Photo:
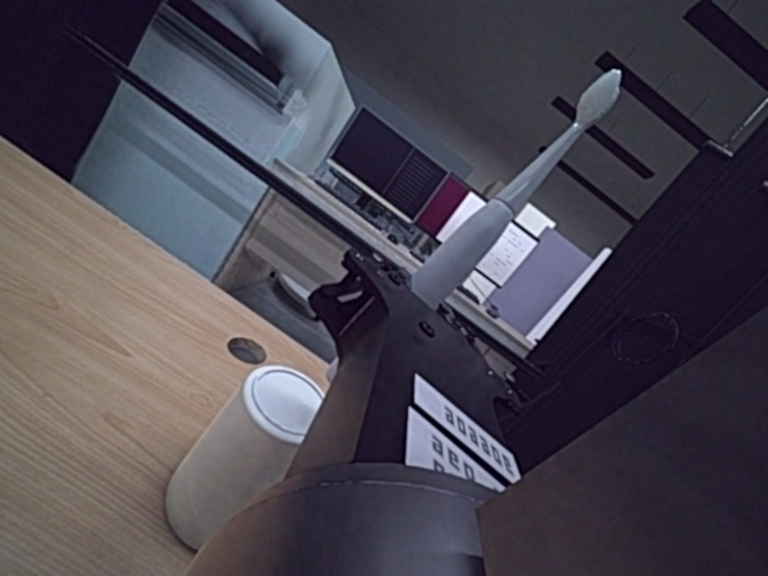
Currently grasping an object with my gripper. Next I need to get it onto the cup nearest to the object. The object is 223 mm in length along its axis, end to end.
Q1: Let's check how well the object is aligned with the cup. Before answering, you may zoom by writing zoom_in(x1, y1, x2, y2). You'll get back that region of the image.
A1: zoom_in(190, 270, 440, 520)
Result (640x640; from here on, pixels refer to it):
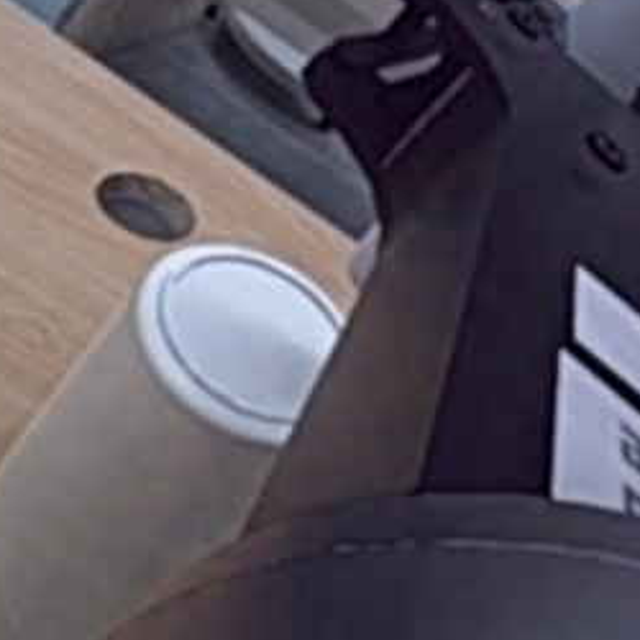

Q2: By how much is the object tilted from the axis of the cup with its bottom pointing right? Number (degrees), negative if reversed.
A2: -5

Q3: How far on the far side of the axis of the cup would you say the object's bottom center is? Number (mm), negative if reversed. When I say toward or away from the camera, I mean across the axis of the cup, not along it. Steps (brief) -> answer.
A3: Bottom at (383, 289), cup at (261, 332)
Gap along the axis ≈ 31.8 mm
Pushed straight on, it lands at (314, 379)
Its miss has a component of 4.4 px towards the camera
Scale that way ≈ 2.59 px/mm
Offset = 4.4 / 2.59 = 1.7 mm
Answer: -1.7
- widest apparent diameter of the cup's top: 253 px
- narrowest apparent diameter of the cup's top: 167 px
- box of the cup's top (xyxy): [138, 242, 366, 442]
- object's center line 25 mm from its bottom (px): (448, 219)
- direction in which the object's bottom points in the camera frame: [-0.66, 0.73, 0.16]
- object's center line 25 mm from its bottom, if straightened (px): (441, 214)
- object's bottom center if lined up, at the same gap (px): (327, 241)
